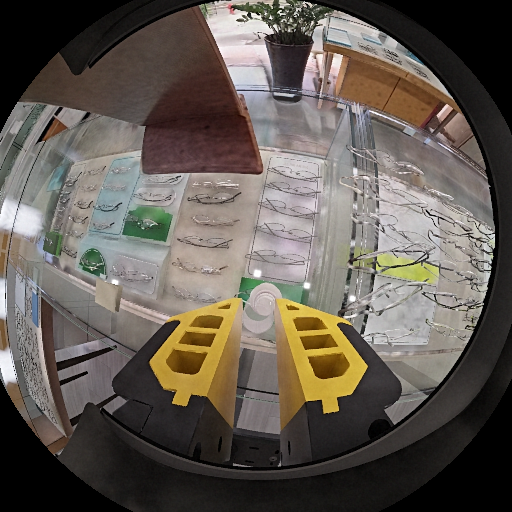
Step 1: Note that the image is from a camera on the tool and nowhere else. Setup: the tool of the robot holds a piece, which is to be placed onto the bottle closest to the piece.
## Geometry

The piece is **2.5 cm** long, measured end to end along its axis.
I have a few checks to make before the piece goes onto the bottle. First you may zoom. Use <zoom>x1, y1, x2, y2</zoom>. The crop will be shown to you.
<zoom>210, 260, 310, 360</zoom>
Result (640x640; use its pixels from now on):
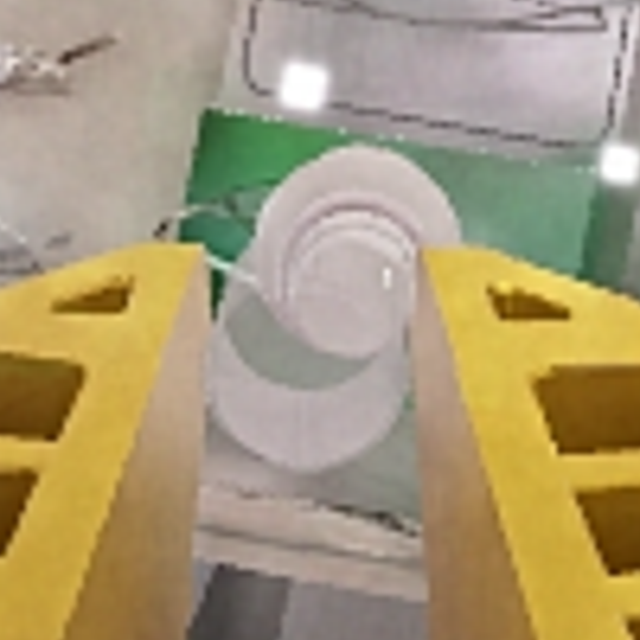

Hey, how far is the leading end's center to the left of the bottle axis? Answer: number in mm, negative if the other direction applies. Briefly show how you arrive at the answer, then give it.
Leading end at (308, 308), bottle at (352, 299)
Gap along the axis ≈ 7.4 mm
Pushed straight on, it lands at (312, 298)
Its miss has a component of 39.3 px left
Scale that way ≈ 9.94 px/mm
Offset = 39.3 / 9.94 = 4.0 mm
=> 4.0

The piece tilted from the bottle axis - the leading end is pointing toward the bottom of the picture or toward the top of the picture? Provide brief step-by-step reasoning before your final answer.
Leading end at (308, 308)
20 mm back along its center line: (305, 363)
If it were straight, that would be at (291, 342)
The difference has a component of 21.3 px toward the bottom of the picture
At about 12.28 px/mm, that's 21.3 / 12.28 = 1.7 mm
Its back end leans asin(1.7 / 20) = 5° that way, so its leading end points toward the top of the picture
=> Up
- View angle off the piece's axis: 13°
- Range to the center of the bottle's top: 12.7 cm
